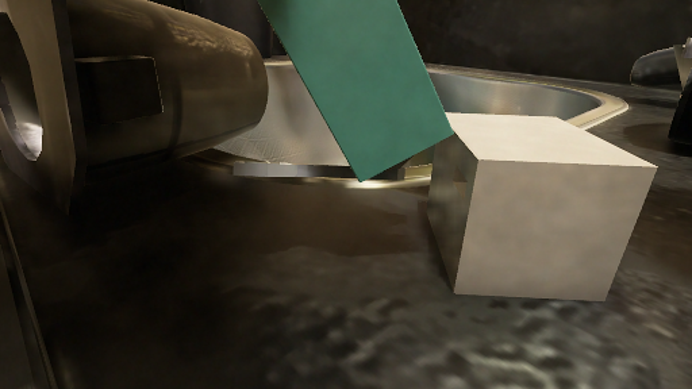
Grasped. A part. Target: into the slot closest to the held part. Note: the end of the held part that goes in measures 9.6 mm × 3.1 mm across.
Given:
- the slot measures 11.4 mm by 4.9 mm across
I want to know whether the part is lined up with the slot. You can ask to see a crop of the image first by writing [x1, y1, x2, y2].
[260, 0, 540, 280]
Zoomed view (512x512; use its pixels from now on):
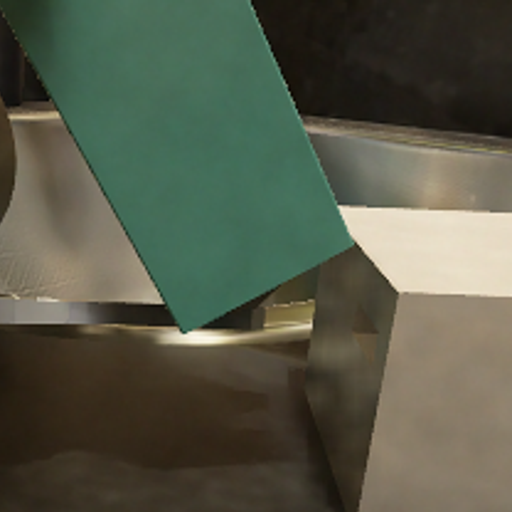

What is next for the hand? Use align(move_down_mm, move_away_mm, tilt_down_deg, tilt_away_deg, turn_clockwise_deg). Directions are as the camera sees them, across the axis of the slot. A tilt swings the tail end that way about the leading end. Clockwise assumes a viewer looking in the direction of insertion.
align(1.2, -5.7, 0, 0, 19)

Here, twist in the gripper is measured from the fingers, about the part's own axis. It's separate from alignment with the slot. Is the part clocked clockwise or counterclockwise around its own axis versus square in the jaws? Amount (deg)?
Counterclockwise, 13°
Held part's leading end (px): [263, 318]
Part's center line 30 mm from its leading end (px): [52, 310]
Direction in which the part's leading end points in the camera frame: [1.00, 0.04, -0.02]
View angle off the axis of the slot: 75°
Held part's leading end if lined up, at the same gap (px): [268, 327]
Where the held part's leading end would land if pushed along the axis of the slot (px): [353, 322]
